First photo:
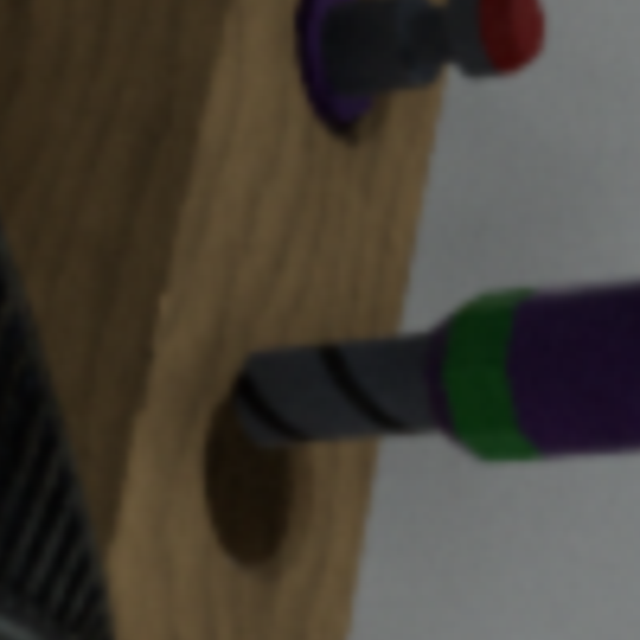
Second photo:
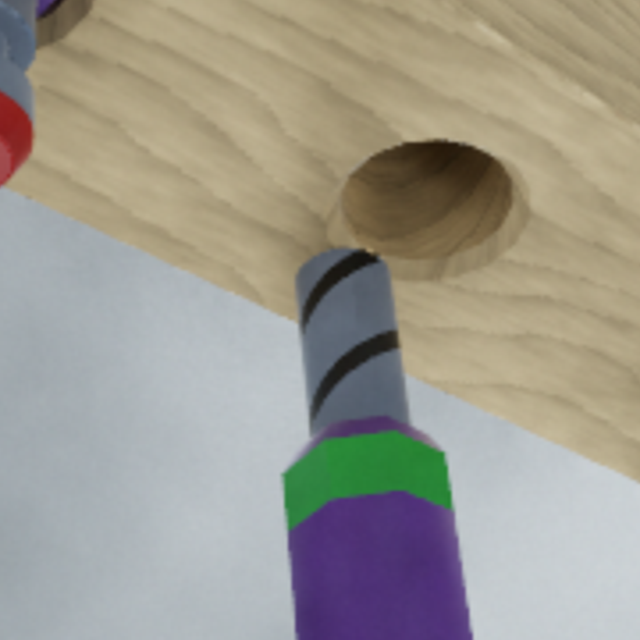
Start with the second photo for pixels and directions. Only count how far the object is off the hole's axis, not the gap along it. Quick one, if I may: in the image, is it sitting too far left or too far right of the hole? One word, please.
left
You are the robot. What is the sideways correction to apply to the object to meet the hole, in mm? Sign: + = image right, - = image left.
+8.7 mm
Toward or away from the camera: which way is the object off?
Away from the camera
